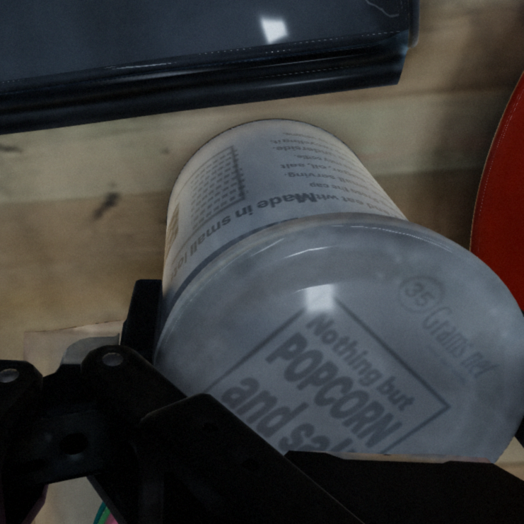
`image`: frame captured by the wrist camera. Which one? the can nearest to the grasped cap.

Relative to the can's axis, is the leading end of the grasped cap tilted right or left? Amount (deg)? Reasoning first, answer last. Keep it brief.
Leading end at [330, 376]
10 mm back along its center line: [340, 406]
If it were straight, that would be at [340, 406]
The difference has a component of 0.7 px right
At about 5.01 px/mm, that's 0.7 / 5.01 = 0.1 mm
Its tail end leans asin(0.1 / 10) = 1° that way, so its leading end points left
So: left, 1 degree
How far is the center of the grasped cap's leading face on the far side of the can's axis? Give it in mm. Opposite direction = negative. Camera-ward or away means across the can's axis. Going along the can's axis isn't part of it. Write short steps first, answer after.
Leading end at [330, 376], can at [312, 360]
Gap along the axis ≈ 11.3 mm
Pushed straight on, it lands at [321, 346]
Its miss has a component of 11.4 px closer to the camera
Scale that way ≈ 3.55 px/mm
Offset = 11.4 / 3.55 = 3.2 mm
So: -3.2
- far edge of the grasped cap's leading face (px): [369, 505]
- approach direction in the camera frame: [0.05, -0.39, 0.92]
